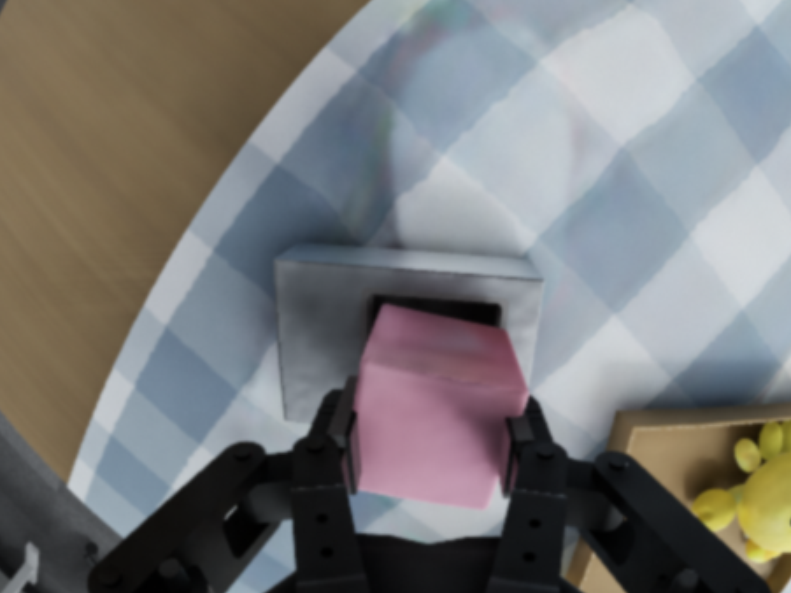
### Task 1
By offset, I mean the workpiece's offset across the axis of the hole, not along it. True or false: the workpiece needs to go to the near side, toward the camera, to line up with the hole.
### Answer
True
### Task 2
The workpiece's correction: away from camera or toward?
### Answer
Toward the camera.
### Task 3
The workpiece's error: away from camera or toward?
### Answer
Away from the camera.
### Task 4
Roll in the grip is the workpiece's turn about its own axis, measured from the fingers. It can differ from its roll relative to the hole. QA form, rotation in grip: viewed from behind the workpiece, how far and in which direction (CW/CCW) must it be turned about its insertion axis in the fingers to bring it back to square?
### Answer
11° CCW
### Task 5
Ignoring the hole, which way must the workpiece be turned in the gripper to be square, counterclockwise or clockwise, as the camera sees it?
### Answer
It must be turned counterclockwise in the gripper.
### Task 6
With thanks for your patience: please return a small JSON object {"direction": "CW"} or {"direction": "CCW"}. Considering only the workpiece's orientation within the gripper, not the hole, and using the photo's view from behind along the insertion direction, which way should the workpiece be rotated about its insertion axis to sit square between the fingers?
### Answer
{"direction": "CCW"}
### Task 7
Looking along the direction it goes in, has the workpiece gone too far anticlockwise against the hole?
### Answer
No
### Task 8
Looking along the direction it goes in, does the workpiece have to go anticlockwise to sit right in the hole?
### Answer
Yes
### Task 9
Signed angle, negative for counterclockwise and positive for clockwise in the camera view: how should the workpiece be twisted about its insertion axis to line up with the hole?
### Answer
-9°
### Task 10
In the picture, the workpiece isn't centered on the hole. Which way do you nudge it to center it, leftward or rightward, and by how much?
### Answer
Leftward, 1.1 mm
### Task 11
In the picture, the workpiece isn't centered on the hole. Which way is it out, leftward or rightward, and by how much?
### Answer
Rightward, 1.1 mm
